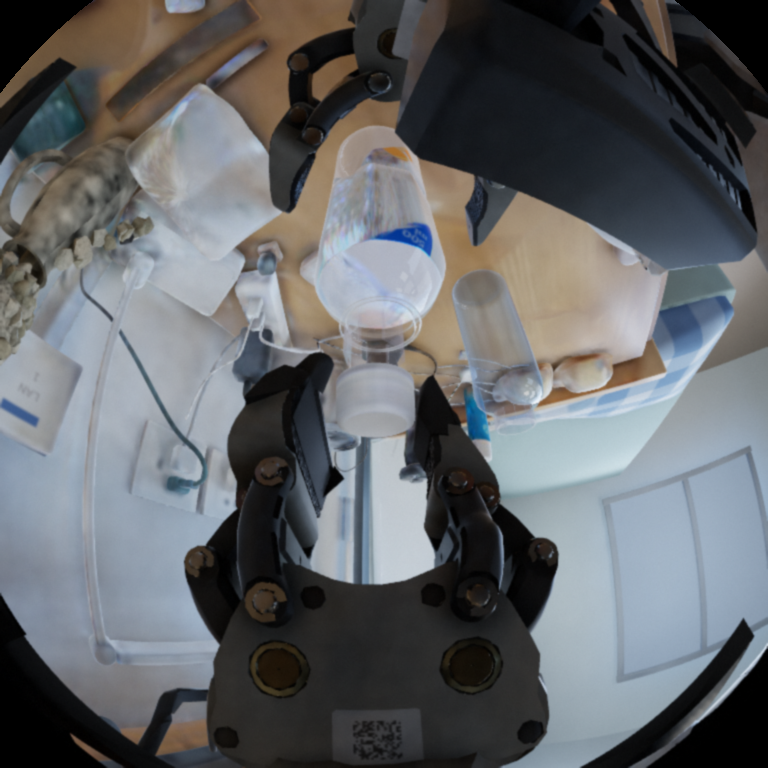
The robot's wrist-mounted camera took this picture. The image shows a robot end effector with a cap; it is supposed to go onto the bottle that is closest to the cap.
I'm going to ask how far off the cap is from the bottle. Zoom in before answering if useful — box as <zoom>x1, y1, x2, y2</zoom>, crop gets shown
<zoom>280, 290, 440, 450</zoom>
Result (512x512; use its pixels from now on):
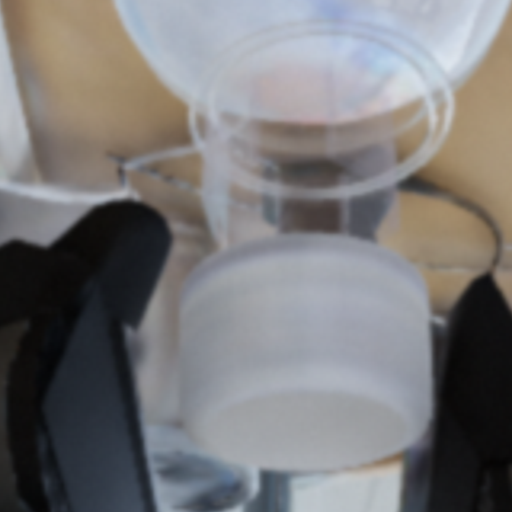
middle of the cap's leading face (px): (304, 298)
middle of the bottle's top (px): (302, 214)
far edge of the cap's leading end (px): (304, 353)
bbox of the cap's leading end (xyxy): [180, 231, 428, 353]
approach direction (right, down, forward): [-0.02, -0.86, 0.51]
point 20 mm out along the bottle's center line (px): (304, 364)
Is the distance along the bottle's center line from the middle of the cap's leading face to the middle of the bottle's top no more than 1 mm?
no
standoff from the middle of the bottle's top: 7.4 mm
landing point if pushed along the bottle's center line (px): (303, 247)
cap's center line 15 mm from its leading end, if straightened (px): (305, 411)
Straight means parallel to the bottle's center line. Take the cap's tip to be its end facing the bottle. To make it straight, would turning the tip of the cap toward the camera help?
No
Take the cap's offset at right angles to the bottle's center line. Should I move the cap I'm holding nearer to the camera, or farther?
I should move it nearer.
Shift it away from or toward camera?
Toward
